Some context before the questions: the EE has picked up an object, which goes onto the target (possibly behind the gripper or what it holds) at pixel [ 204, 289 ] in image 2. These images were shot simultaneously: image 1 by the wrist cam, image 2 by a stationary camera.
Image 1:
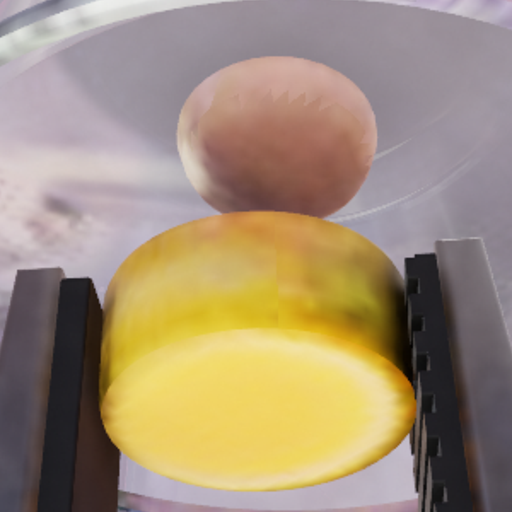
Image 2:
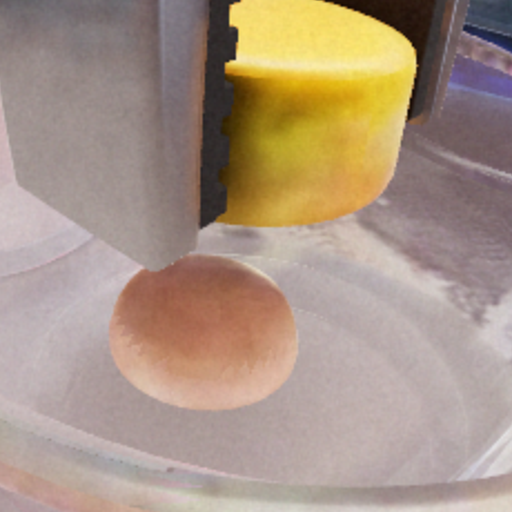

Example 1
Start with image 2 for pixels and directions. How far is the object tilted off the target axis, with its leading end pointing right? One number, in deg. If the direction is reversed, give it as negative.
-0.4
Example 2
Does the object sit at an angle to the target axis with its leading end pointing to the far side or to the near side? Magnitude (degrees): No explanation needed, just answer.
0.2° to the far side
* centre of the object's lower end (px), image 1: [255, 303]
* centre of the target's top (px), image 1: [279, 184]
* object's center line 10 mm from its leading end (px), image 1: [254, 383]
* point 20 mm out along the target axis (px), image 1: [282, 322]
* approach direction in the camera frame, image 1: [0.03, -0.76, 0.65]
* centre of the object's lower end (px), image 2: [248, 148]
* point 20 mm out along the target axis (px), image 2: [215, 140]
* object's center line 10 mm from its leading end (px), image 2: [260, 60]
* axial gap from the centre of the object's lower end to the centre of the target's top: 19.2 mm
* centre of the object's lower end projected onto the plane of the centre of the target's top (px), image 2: [233, 289]
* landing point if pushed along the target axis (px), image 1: [255, 171]
